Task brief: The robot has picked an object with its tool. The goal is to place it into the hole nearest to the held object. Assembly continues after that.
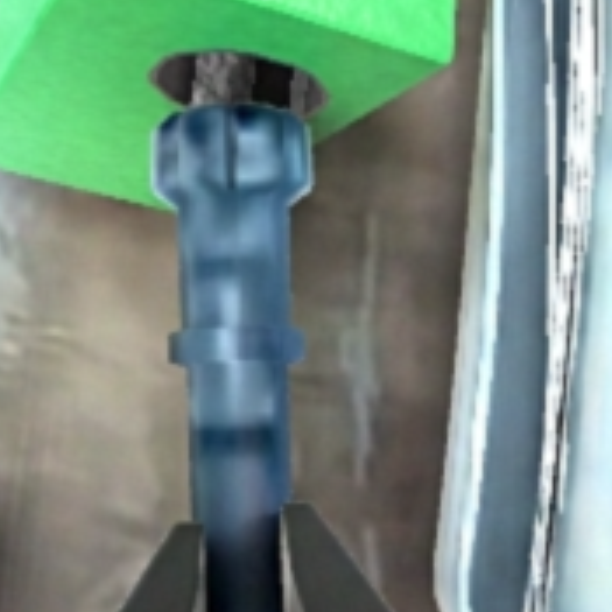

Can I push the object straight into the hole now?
Not yet. Swing the object's tail end 9° left and 5° to the near side, pivoting on its leading end. Move the object 4 mm to the near side. Then guide it straight in.

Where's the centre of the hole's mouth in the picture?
(238, 89)

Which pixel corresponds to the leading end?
(230, 119)

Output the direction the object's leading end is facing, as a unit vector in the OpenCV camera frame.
[-0.03, -0.96, 0.28]

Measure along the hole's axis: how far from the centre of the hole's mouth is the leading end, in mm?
2 mm

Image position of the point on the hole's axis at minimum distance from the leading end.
(235, 107)

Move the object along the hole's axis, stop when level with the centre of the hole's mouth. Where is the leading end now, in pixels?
(232, 101)

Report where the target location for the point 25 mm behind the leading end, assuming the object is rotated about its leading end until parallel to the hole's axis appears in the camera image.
(198, 337)
